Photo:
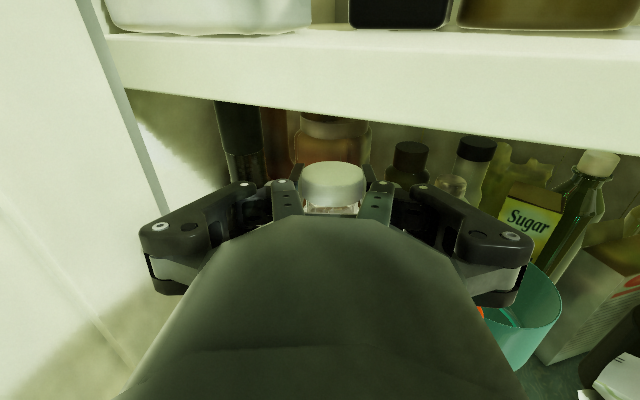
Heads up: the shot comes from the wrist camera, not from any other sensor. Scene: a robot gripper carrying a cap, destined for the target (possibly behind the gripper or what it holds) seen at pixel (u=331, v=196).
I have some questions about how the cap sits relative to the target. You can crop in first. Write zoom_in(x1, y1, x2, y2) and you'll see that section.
zoom_in(290, 130, 390, 230)
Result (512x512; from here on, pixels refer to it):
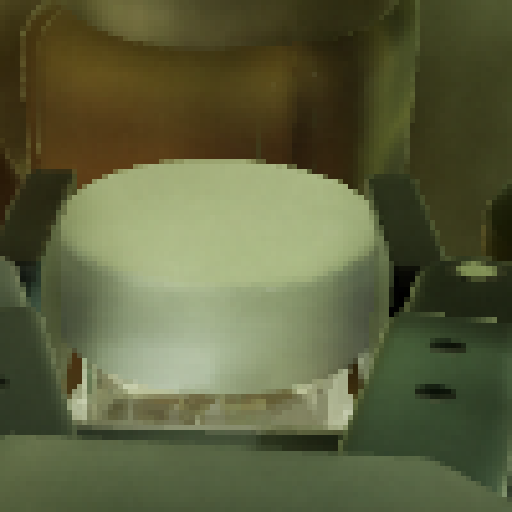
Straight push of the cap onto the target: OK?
Not yet. Swing the cap's top 5° to the near side, pivoting on its leading end. Then guide it straight on.
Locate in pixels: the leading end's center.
(216, 315)
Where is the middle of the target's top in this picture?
(214, 341)
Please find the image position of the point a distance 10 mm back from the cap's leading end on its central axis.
(218, 243)
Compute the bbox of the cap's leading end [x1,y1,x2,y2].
[57, 249, 376, 396]
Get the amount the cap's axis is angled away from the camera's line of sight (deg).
63
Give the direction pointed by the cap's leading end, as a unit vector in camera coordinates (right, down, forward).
[0.00, 0.88, 0.48]
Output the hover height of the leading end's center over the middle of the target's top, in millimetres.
4.0
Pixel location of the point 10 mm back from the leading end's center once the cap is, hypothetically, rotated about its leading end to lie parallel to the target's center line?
(218, 246)
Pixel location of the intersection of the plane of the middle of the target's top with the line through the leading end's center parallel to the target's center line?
(215, 342)
